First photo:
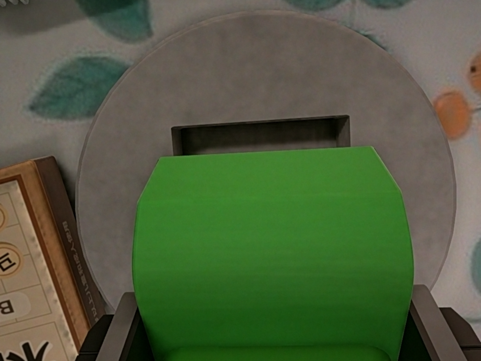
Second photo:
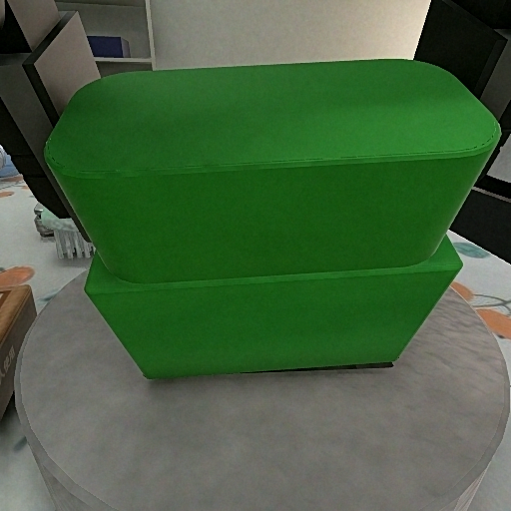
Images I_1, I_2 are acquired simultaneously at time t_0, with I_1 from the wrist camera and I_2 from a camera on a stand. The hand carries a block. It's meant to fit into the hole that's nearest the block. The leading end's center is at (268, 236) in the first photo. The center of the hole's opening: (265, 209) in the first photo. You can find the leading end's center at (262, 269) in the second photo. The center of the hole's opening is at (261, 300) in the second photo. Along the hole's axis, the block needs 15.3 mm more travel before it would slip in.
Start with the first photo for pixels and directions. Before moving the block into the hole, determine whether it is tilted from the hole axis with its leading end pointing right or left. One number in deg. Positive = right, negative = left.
2
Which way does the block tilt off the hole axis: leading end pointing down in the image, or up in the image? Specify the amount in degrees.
Up, 24°
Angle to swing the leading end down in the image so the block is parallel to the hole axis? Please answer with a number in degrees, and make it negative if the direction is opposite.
24
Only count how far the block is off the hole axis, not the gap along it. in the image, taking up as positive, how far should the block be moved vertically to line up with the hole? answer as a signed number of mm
+6.2 mm
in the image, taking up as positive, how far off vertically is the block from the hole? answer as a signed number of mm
-6.2 mm
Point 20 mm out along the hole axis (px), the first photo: (269, 221)
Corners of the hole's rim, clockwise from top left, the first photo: (170, 126), (349, 114), (355, 288), (185, 298)
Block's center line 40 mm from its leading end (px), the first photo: (272, 343)
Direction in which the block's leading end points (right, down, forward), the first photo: [0.04, -0.50, 0.86]
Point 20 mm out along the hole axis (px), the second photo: (262, 246)
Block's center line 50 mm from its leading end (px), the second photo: (261, 110)
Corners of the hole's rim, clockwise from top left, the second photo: (177, 257), (330, 255), (394, 367), (141, 377)
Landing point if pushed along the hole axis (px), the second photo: (261, 311)
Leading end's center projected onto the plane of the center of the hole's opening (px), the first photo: (265, 225)
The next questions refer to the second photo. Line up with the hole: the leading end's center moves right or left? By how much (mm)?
Left, 0.3 mm
